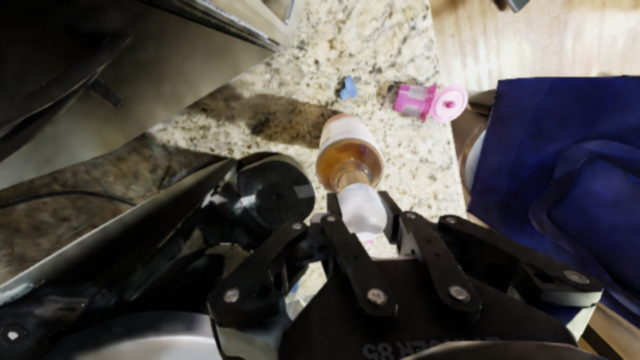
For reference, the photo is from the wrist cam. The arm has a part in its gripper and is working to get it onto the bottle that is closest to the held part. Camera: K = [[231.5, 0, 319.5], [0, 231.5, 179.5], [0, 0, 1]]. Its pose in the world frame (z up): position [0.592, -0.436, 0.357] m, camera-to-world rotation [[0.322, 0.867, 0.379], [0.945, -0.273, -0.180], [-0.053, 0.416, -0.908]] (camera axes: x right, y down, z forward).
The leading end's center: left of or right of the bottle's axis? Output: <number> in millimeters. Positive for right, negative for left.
0.2
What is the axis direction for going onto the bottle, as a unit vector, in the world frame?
[0.00, 0.00, -1.00]
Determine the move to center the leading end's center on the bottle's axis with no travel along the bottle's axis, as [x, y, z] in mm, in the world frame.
[-0.4, -0.1, 0.0]
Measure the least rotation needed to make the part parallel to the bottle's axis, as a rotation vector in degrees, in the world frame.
[2, 3, 0]
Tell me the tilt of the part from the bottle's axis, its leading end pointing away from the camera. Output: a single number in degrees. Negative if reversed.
3
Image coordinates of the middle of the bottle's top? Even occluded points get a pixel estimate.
(356, 197)
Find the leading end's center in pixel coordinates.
(357, 203)
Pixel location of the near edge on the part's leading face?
(354, 183)
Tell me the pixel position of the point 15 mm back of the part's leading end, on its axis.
(360, 213)
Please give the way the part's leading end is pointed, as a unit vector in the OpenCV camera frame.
[0.04, -0.37, 0.93]
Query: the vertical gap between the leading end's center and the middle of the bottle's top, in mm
7.4
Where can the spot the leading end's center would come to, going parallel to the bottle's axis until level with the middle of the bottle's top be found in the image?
(356, 198)
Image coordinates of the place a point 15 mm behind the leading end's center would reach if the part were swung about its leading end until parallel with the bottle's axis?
(360, 214)
